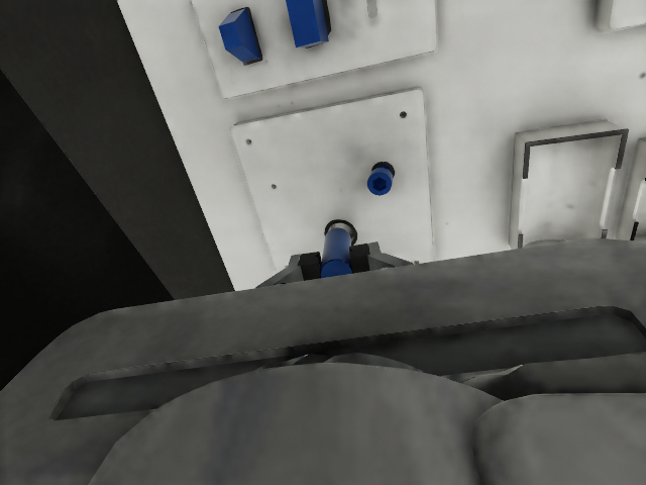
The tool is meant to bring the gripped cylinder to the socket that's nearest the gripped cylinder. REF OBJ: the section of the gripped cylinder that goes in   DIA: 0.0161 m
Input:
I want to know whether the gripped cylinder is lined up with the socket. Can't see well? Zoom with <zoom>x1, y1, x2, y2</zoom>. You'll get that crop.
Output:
<zoom>260, 170, 410, 320</zoom>
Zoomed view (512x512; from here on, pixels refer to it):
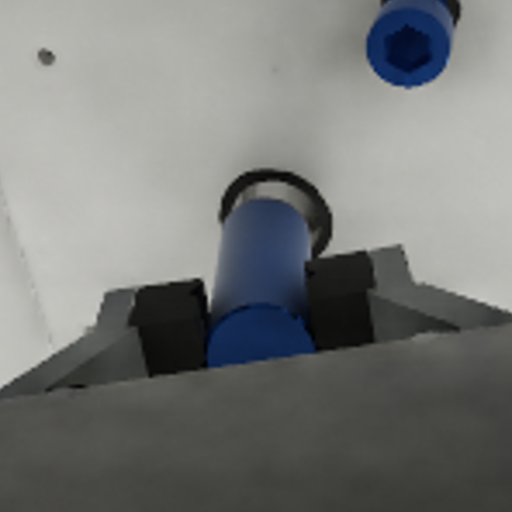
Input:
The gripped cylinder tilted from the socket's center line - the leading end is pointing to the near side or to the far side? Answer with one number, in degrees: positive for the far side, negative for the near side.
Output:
15
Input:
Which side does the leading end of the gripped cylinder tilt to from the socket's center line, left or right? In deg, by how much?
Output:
7° left
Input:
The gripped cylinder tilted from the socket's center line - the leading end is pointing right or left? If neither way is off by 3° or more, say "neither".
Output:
Left
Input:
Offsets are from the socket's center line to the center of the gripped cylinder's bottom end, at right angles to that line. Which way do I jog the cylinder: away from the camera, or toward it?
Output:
away
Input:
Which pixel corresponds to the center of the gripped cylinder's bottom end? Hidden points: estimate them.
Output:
[265, 238]
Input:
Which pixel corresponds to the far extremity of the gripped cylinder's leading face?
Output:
[249, 277]
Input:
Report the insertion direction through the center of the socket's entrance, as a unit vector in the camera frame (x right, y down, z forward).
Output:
[0.25, -0.50, 0.83]
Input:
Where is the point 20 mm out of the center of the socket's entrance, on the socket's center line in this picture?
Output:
[252, 275]
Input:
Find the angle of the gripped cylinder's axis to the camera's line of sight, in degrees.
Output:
19
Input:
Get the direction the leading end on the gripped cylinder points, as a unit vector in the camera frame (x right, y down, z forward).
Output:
[0.06, -0.33, 0.94]
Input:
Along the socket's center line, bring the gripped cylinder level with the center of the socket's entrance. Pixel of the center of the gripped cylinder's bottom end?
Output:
[277, 211]
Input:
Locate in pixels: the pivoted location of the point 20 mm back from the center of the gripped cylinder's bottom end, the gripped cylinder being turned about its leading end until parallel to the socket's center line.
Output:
[239, 297]
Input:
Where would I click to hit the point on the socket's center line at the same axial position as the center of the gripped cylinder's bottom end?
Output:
[263, 249]
